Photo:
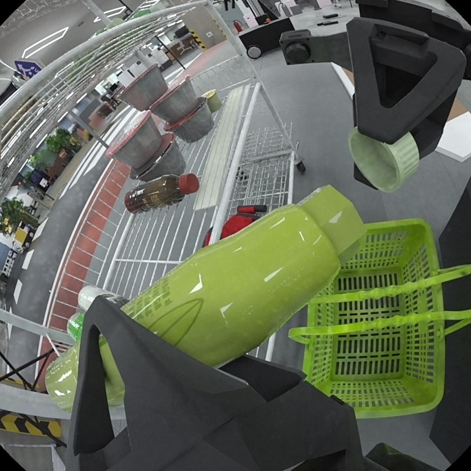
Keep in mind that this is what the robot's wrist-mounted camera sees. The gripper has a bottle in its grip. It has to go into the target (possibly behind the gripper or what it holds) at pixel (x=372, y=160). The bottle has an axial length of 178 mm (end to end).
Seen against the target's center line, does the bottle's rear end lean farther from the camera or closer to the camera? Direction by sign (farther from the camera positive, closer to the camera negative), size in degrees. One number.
-5
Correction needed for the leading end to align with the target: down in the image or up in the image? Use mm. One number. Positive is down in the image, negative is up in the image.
-10
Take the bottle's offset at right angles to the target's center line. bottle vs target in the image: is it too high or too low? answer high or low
low
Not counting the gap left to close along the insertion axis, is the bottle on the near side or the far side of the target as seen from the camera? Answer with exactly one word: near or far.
near
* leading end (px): (342, 215)
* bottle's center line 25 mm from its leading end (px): (286, 258)
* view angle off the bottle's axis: 69°
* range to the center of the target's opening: 10.2 cm
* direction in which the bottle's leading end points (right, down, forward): [0.81, -0.59, -0.09]
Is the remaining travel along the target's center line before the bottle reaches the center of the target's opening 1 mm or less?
no
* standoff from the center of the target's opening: 30 mm
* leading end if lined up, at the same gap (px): (321, 198)
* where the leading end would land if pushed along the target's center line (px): (397, 172)
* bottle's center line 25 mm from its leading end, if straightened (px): (285, 256)
